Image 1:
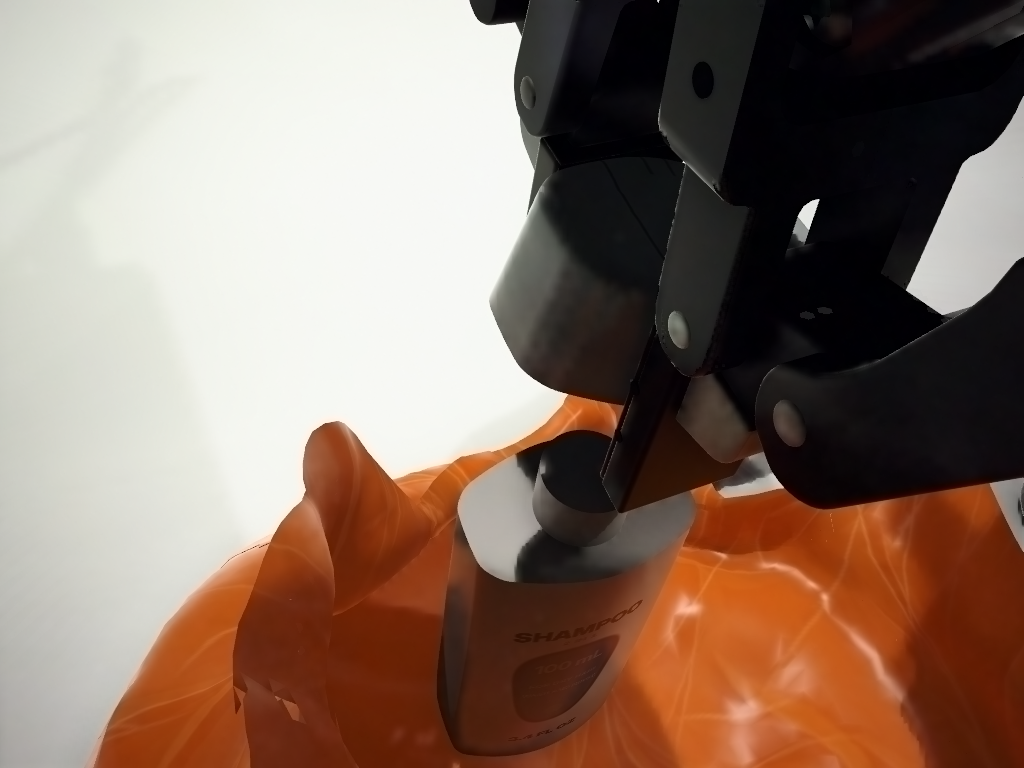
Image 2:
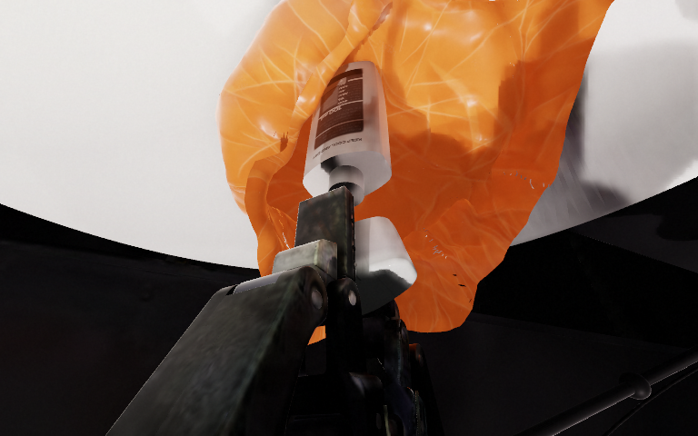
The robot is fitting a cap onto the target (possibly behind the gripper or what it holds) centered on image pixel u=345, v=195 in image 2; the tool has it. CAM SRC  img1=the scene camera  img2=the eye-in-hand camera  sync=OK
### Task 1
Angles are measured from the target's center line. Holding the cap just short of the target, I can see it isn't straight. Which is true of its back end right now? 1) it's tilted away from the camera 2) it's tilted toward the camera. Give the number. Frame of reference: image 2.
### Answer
2
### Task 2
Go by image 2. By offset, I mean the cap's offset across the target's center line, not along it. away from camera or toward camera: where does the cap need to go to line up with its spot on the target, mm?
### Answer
away from camera, 2.4 mm
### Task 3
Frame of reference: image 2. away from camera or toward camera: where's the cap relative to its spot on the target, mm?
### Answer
toward camera, 2.4 mm
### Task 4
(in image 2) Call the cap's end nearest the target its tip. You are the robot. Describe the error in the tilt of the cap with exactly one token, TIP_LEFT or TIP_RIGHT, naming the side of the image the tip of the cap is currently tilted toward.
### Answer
TIP_LEFT
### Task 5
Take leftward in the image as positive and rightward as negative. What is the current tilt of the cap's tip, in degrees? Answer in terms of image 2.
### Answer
14°
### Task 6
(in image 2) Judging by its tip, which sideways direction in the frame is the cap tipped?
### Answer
Left
